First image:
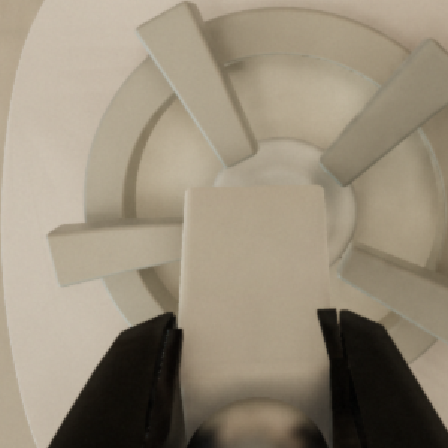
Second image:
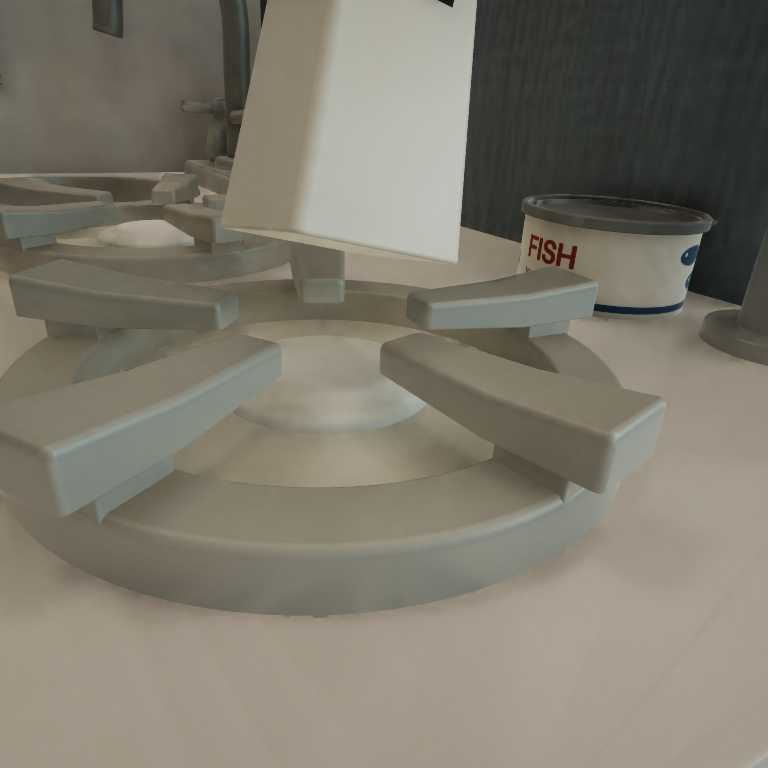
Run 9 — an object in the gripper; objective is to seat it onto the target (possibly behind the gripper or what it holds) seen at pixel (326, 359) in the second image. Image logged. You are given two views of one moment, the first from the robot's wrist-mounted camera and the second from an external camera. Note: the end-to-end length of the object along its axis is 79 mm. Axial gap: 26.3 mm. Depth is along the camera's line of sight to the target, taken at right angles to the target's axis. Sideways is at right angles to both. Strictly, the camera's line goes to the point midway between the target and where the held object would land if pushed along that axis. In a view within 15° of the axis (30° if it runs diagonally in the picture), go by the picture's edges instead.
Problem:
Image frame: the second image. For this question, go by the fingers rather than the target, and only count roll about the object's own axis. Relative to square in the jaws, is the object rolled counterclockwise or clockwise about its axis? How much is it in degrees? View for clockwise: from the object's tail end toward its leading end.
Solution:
Clockwise, 1 deg

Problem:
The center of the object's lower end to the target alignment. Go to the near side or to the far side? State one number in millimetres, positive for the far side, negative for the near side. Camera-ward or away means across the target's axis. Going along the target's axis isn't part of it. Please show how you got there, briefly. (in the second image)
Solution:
The second image: leading end at x=335, y=245, target at x=326, y=359
The first image: leading end at x=255, y=243, target at x=281, y=215
Let g be the gap along the axis, d the offset away from the second image's camera, and s the offset to the right in the second image
s ≈ 1.7 mm
In the second image it looks 22.7 mm out along the axis: 0.92 g + 0.39 d = 22.7
In the first image it looks -4.1 mm across the axis (right is positive): 0.98 d - 0.19 s = -4.1
Solving: g = 26.3 mm, d = -3.9 mm
=> 3.9

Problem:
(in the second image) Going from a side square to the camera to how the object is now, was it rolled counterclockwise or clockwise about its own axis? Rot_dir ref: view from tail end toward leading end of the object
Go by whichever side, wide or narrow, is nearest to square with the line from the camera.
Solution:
Counterclockwise

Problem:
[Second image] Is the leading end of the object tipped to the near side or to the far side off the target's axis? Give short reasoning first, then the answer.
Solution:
If it were straight, the object would be seen about 78° from end-on
It's seen about 92° from end-on
Its tail end leans 92 - 78 = 14° to the far side, so its leading end points to the near side
=> Near side

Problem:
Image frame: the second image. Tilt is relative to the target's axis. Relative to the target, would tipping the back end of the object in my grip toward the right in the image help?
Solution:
No
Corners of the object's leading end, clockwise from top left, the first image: x=184, y=186, x=323, y=183, x=319, y=294, x=192, y=298
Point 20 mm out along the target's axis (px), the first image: x=273, y=237
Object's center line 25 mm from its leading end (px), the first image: x=256, y=304
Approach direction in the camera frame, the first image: [0.08, -0.16, 0.98]
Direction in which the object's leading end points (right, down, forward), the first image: [-0.07, -0.39, 0.92]
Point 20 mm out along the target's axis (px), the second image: x=326, y=271
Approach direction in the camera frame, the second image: [-0.05, 0.90, 0.42]
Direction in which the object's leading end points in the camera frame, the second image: [-0.16, 0.97, 0.18]
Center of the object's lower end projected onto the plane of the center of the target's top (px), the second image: x=334, y=365
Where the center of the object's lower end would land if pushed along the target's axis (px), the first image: x=268, y=214
